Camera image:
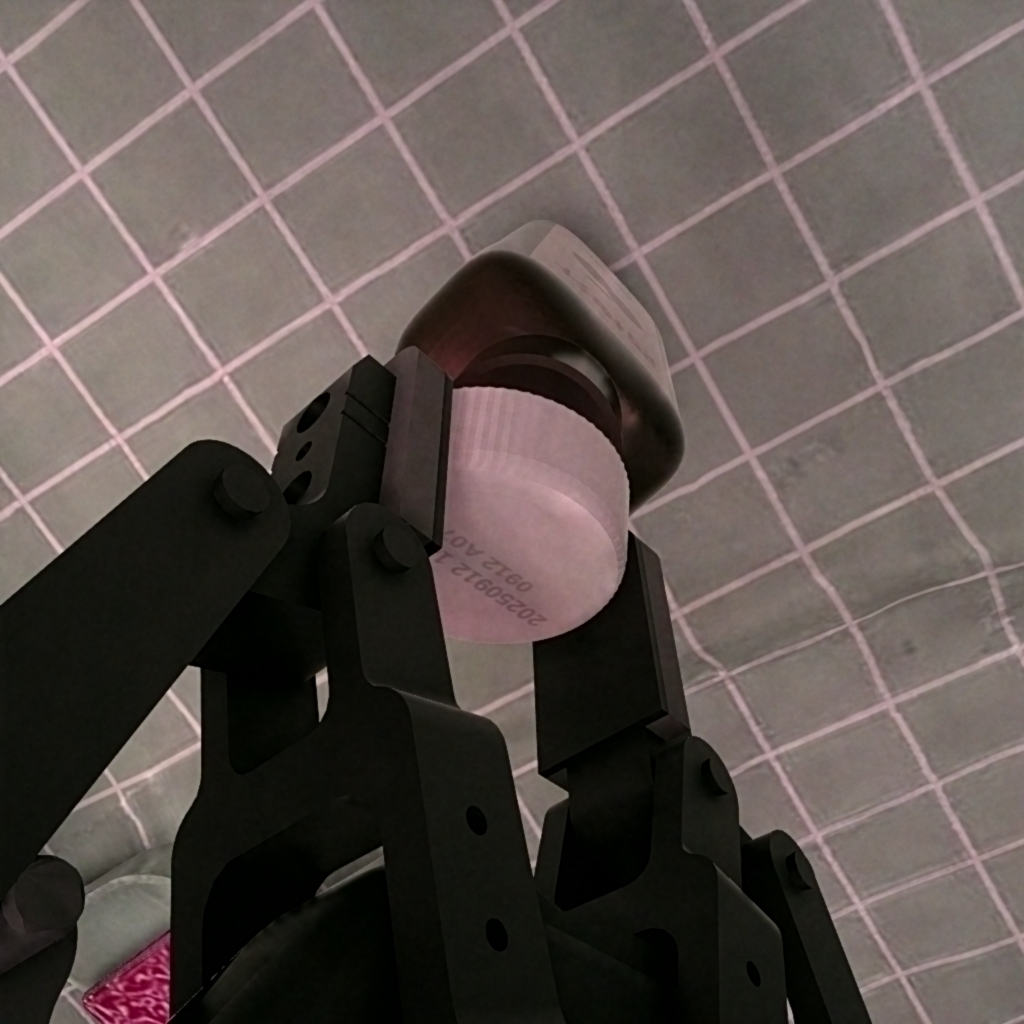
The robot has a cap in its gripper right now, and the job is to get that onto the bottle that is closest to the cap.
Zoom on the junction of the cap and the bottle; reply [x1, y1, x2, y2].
[240, 300, 690, 750]
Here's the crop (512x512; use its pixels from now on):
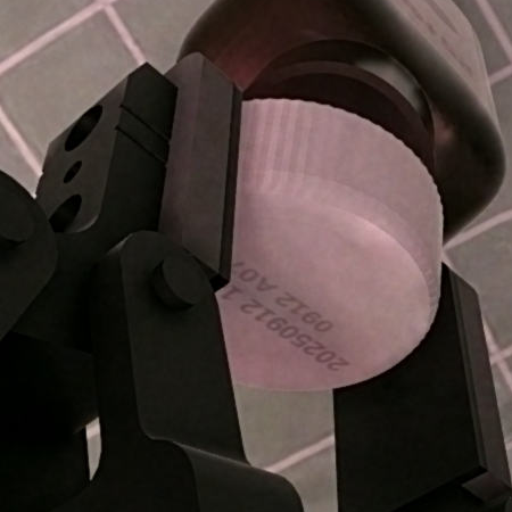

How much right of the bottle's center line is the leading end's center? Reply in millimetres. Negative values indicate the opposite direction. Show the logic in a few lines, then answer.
Leading end at [289, 214], bottle at [322, 173]
Gap along the axis ≈ 21.0 mm
Pushed straight on, it lands at [305, 172]
Its miss has a component of 16.1 px left
Scale that way ≈ 6.5 px/mm
Offset = 16.1 / 6.5 = 2.5 mm
Answer: -2.5

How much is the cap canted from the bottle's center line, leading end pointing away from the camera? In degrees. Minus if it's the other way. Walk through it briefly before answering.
Leading end at [289, 214]
10 mm back along its center line: [281, 269]
If it were straight, that would be at [280, 238]
The difference has a component of 31.7 px away from the camera
At about 7.21 px/mm, that's 31.7 / 7.21 = 4.4 mm
Its rear end leans asin(4.4 / 10) = 26° that way, so its leading end points towards the camera
Answer: -26
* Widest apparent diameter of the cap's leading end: 306 px
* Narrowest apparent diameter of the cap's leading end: 212 px
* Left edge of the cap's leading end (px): [139, 178]
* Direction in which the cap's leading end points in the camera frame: [0.09, -0.73, 0.68]
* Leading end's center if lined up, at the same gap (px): [308, 215]
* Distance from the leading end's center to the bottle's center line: 2.6 mm
